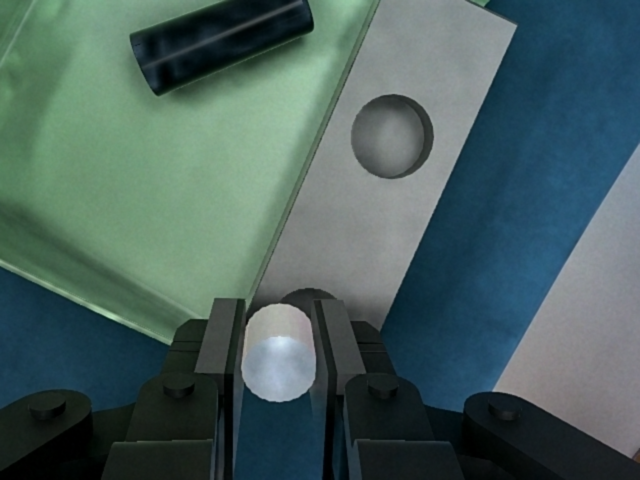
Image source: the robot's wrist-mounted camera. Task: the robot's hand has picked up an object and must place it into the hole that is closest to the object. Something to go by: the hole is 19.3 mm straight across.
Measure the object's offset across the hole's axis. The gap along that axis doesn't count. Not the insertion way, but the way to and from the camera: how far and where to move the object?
0.7 mm farther from the camera
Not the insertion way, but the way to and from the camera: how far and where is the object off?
0.7 mm too close to the camera
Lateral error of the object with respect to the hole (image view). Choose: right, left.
Left
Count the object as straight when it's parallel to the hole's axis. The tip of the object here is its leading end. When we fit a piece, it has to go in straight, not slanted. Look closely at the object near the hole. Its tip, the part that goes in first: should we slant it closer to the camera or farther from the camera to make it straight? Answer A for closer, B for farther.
B
